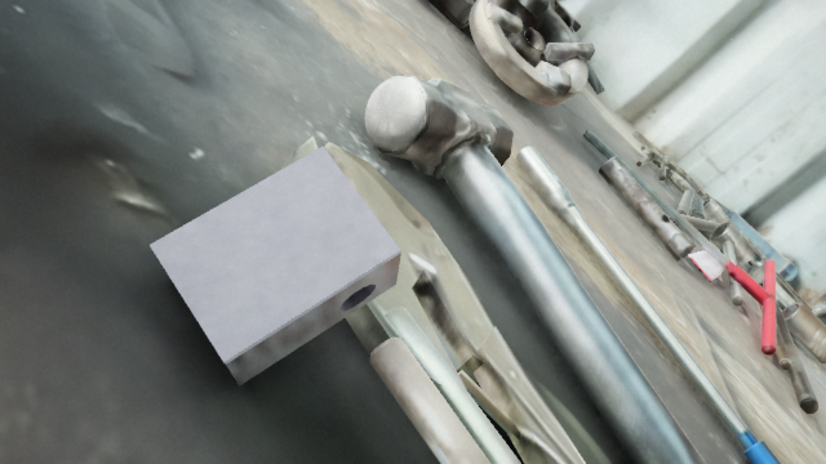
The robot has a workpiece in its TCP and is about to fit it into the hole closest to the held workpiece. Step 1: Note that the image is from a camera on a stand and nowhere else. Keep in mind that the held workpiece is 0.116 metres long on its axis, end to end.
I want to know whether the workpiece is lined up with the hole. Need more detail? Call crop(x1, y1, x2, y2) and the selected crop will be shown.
crop(260, 194, 530, 464)
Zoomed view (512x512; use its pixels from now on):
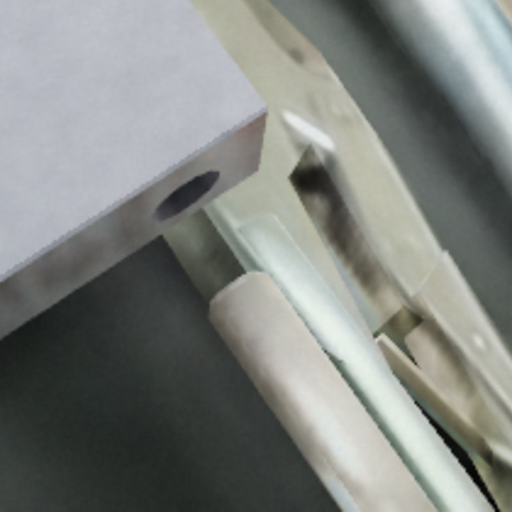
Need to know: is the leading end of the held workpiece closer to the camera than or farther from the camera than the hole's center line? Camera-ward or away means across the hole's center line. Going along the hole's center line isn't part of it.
farther
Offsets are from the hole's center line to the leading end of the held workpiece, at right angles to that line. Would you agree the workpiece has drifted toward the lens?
No
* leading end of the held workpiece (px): [232, 287]
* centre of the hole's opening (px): [185, 196]
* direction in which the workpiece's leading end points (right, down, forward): [-0.58, -0.77, 0.28]
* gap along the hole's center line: 12 mm
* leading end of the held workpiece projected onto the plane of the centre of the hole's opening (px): [182, 216]
